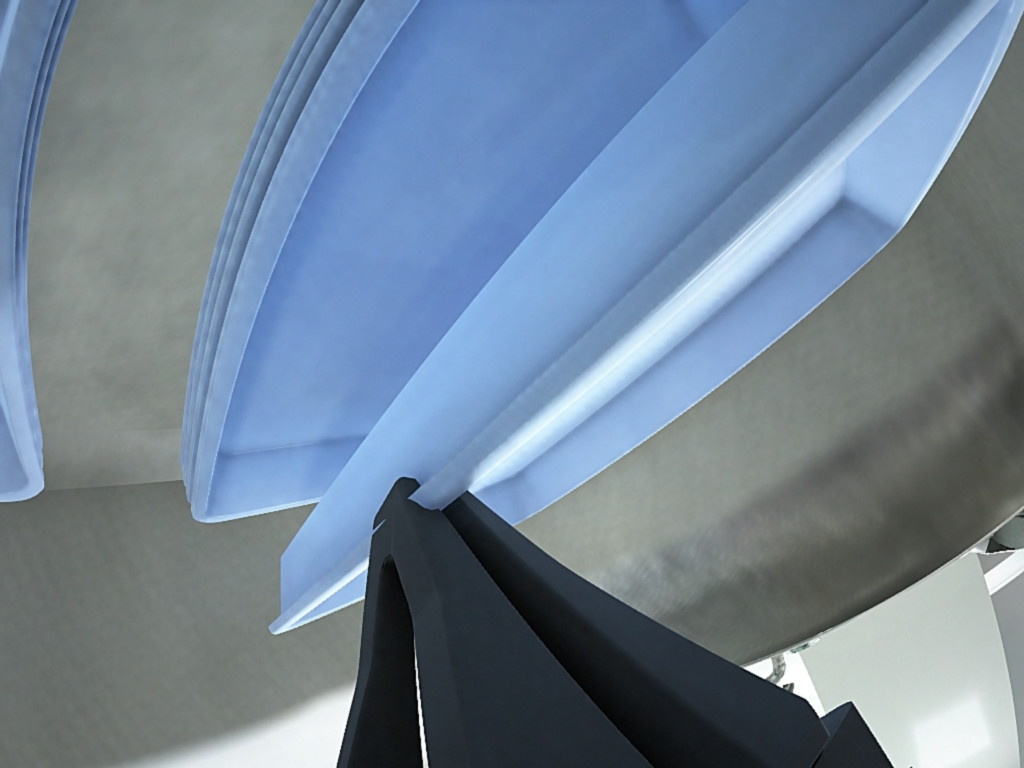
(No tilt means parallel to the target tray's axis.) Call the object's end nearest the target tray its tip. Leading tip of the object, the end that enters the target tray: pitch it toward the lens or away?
Away
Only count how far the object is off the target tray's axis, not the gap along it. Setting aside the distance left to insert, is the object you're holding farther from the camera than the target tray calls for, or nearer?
Farther
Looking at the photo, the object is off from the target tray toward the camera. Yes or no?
No
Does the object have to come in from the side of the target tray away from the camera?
Yes
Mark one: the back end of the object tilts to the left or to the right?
right
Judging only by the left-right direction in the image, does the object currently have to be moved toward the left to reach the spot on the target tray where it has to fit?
Yes
